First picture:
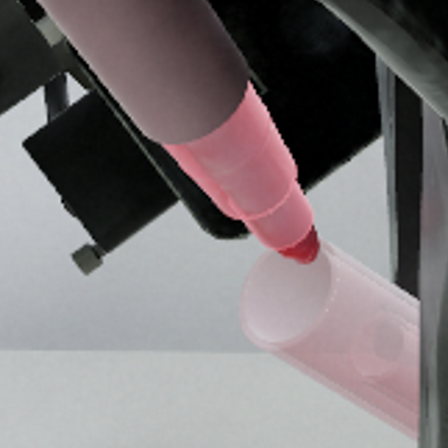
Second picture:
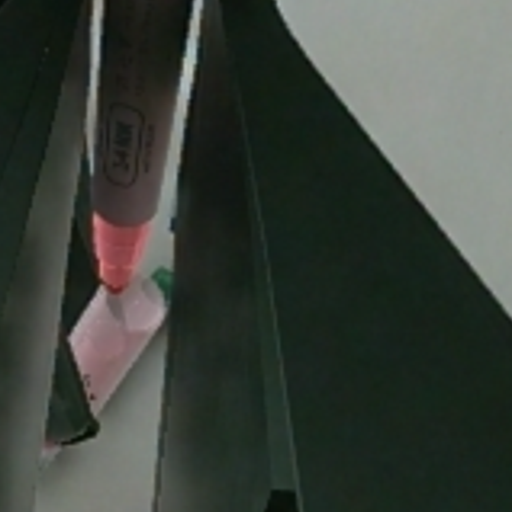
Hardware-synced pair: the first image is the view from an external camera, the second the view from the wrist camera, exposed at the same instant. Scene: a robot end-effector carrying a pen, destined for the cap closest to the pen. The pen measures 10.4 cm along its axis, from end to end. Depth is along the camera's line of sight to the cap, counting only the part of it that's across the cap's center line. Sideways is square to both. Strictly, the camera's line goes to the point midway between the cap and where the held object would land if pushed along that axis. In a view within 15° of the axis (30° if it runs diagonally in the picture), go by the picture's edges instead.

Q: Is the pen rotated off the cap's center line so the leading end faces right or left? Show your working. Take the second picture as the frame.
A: Leading end at (113, 292)
50 mm back along its center line: (136, 97)
If it were straight, that would be at (223, 117)
The difference has a component of 82.8 px left
At about 6.99 px/mm, that's 82.8 / 6.99 = 11.8 mm
Its rear end leans asin(11.8 / 50) = 14° that way, so its leading end points right
Answer: Right

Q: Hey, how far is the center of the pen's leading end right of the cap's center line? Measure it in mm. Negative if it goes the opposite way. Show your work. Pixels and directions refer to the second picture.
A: Leading end at (113, 292), cap at (133, 300)
Gap along the axis ≈ 0.8 mm
Pushed straight in, it lands at (112, 294)
Its miss has a component of 21.3 px left
Scale that way ≈ 5.6 px/mm
Offset = 21.3 / 5.6 = 3.8 mm
Answer: -3.8
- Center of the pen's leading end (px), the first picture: (311, 257)
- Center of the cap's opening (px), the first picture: (287, 290)
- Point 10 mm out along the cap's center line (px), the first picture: (224, 251)
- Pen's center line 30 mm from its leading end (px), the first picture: (174, 66)
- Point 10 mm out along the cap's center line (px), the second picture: (152, 271)
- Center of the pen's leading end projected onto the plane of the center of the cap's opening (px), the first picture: (315, 260)
